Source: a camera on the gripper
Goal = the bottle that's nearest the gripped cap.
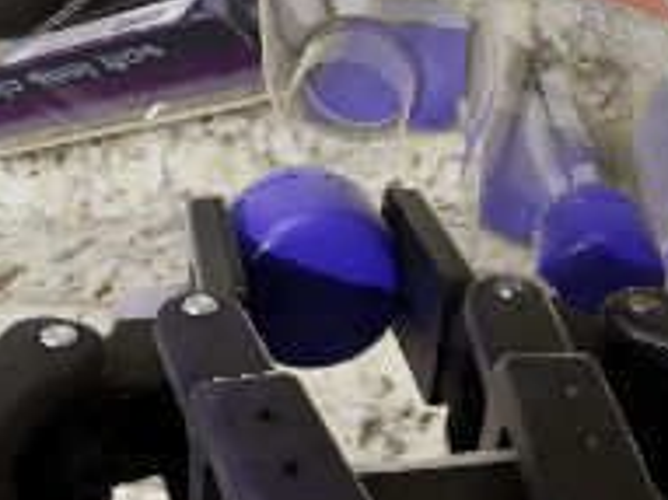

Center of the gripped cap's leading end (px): (298, 246)
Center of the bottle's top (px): (343, 117)
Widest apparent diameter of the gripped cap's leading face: 170 px
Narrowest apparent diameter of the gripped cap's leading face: 149 px
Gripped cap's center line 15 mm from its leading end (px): (315, 285)
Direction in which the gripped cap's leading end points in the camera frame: [-0.05, -0.40, 0.92]
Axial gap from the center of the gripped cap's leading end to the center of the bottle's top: 35.7 mm
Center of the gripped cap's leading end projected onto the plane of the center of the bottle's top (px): (333, 153)
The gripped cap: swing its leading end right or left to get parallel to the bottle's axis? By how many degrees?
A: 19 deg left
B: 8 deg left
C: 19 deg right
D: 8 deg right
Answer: C
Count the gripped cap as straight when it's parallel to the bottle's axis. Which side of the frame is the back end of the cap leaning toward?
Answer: Right
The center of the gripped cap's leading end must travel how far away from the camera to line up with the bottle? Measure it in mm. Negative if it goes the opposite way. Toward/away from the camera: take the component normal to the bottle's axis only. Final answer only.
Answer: -8.9
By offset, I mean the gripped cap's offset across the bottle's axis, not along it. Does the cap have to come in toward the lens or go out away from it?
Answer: in
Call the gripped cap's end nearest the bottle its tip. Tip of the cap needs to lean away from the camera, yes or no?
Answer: No
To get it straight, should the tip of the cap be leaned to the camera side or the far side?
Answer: Lean it 14° to the camera side.
